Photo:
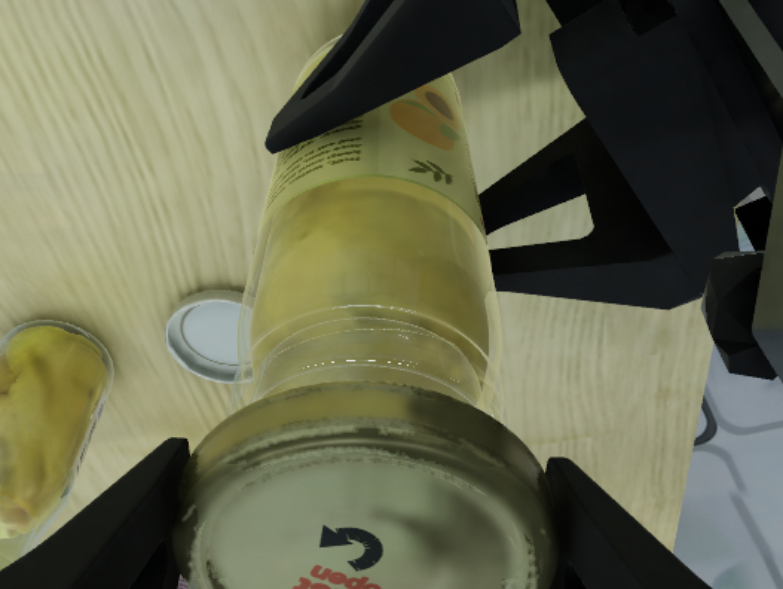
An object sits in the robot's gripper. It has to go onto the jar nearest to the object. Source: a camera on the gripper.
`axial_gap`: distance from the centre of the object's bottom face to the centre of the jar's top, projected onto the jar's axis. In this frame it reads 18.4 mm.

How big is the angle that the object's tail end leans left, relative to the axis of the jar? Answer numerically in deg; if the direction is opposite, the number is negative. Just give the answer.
0
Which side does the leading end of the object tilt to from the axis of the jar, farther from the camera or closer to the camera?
Farther
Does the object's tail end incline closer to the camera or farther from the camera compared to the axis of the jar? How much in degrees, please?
Closer, 7°
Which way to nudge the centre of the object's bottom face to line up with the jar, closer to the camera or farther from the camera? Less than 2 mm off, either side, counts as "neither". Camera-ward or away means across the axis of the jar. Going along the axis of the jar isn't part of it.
Farther
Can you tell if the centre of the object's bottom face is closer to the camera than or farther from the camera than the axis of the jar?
Closer
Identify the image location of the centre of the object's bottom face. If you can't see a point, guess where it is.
x=363, y=517
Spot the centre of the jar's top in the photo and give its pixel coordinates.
x=365, y=453
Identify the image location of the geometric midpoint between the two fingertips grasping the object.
x=365, y=477
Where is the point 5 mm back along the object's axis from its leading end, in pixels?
x=362, y=547
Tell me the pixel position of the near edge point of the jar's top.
x=368, y=357
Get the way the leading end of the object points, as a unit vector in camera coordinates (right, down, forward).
[0.05, -0.50, 0.86]
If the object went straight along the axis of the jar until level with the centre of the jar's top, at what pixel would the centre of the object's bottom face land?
x=366, y=418
